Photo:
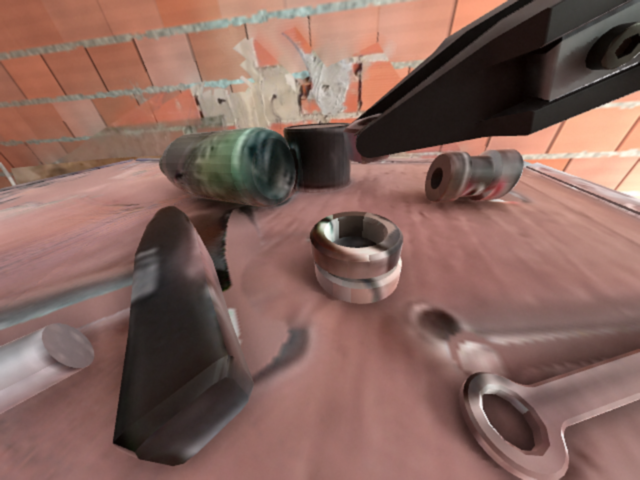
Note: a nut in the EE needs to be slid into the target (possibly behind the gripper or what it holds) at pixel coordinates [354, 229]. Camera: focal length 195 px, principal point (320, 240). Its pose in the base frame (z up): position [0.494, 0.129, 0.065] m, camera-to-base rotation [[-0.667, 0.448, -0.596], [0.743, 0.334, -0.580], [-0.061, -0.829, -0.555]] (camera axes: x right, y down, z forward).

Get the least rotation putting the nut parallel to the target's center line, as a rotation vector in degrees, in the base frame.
[-5, -13, 0]
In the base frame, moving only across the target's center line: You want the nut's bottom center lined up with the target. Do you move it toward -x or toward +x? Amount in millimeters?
2.5 mm +x
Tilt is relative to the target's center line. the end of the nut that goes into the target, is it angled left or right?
right
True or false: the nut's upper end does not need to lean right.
false
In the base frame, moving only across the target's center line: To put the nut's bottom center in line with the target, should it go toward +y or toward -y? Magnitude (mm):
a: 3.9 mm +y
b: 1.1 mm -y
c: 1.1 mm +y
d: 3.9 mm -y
d
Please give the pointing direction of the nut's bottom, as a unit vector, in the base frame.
[-0.22, 0.09, -0.97]
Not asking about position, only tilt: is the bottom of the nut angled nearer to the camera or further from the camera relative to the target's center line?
Further
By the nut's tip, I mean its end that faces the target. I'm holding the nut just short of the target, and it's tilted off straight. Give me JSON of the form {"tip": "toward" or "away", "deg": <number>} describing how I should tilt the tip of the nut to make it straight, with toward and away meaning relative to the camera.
{"tip": "toward", "deg": 9}
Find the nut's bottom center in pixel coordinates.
(372, 154)
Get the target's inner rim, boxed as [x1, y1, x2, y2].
[324, 215, 386, 247]
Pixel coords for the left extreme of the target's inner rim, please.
(324, 228)
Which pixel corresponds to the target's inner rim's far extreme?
(356, 215)
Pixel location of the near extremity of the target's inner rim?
(353, 247)
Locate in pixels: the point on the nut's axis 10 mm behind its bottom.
(368, 121)
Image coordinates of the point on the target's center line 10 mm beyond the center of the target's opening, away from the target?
(355, 207)
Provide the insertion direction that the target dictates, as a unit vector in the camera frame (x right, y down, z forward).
[0.06, 0.83, 0.56]
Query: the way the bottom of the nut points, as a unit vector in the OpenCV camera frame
[0.28, 0.74, 0.62]
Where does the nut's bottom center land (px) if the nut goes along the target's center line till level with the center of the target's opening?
(366, 230)
